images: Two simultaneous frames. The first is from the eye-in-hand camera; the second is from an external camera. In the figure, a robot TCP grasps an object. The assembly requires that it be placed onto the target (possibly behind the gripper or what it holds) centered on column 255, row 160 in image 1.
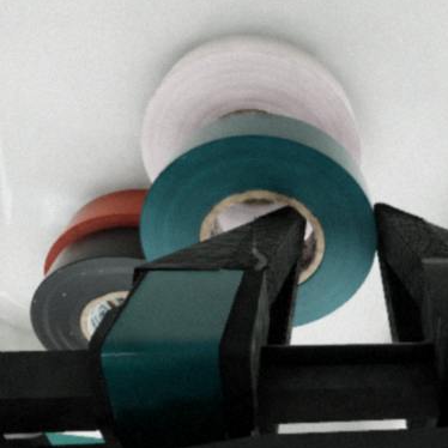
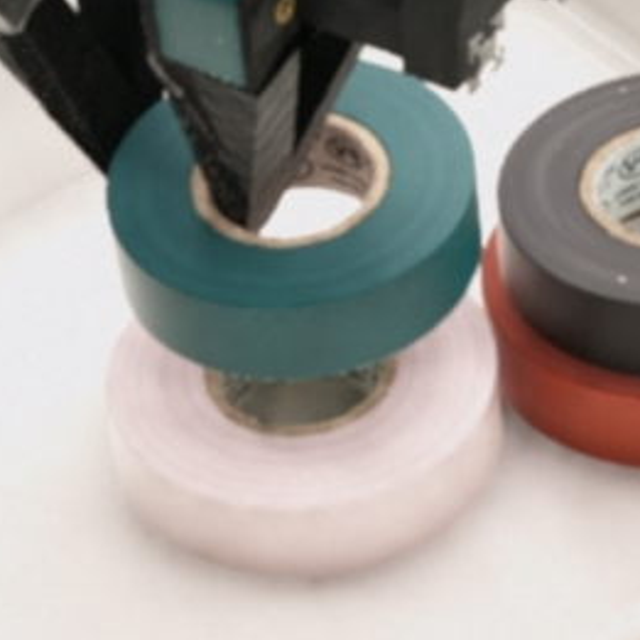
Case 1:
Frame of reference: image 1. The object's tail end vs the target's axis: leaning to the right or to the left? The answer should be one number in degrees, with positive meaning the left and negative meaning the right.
1
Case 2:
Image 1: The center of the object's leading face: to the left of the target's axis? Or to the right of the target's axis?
Right
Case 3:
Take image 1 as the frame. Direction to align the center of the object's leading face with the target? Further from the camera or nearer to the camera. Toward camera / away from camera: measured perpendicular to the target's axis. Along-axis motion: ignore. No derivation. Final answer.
Nearer
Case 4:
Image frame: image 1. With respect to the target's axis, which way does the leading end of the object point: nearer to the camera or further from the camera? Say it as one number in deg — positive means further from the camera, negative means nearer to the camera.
2
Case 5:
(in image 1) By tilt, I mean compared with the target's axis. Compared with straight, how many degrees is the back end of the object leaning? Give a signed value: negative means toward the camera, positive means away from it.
-2°
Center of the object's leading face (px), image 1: x=267, y=214
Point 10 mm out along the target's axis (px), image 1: x=253, y=173
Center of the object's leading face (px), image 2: x=299, y=248
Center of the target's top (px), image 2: x=299, y=366
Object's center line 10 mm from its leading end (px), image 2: x=294, y=210
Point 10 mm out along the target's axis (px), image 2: x=295, y=328
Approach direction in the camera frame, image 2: [0.13, 0.74, 0.66]
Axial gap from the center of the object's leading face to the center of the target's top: 20 mm
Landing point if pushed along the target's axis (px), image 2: x=308, y=327
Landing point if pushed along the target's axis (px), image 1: x=270, y=184
